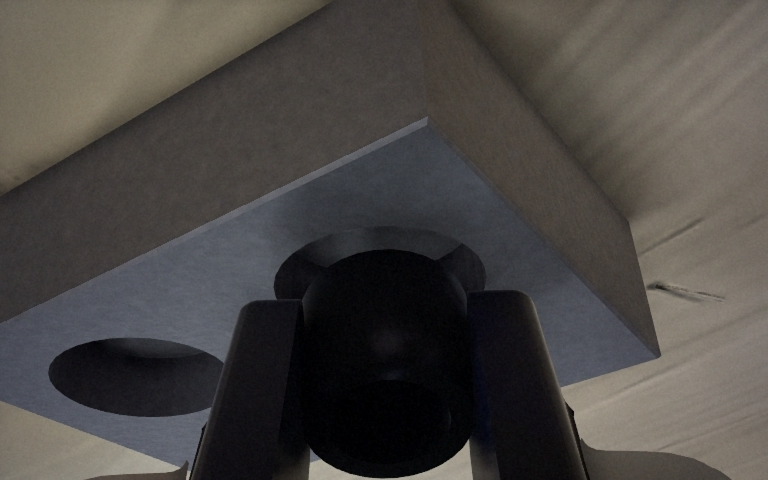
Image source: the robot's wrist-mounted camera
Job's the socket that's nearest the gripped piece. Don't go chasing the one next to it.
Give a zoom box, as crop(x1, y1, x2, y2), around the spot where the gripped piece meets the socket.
crop(160, 60, 580, 480)
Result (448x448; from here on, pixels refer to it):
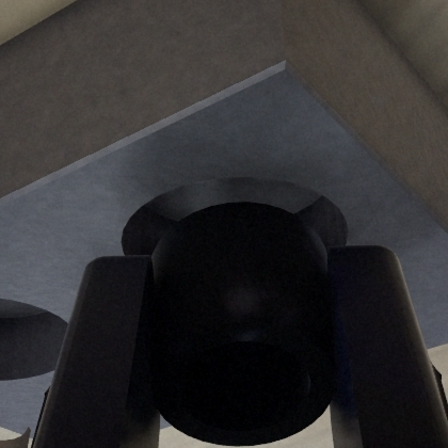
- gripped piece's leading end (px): [239, 272]
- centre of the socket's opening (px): [234, 242]
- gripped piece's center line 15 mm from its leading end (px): [242, 372]
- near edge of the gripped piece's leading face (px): [236, 200]
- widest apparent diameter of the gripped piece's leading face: 179 px
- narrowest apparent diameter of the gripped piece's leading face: 133 px
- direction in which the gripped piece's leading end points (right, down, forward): [-0.02, -0.60, 0.80]
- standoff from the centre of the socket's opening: 3.6 mm
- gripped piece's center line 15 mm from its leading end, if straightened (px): [245, 397]
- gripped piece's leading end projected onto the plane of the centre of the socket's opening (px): [237, 245]
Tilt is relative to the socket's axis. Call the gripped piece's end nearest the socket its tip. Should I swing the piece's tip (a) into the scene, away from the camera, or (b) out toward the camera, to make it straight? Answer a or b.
b
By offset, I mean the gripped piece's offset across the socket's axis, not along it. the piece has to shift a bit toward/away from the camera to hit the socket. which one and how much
toward, 0.6 mm
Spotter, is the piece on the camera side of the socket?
No
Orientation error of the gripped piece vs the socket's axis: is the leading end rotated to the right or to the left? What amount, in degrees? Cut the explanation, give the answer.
right, 1°
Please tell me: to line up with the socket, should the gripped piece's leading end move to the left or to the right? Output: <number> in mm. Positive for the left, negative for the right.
0.3
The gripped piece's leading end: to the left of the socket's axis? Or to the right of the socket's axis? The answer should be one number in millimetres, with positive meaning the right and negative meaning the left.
0.3
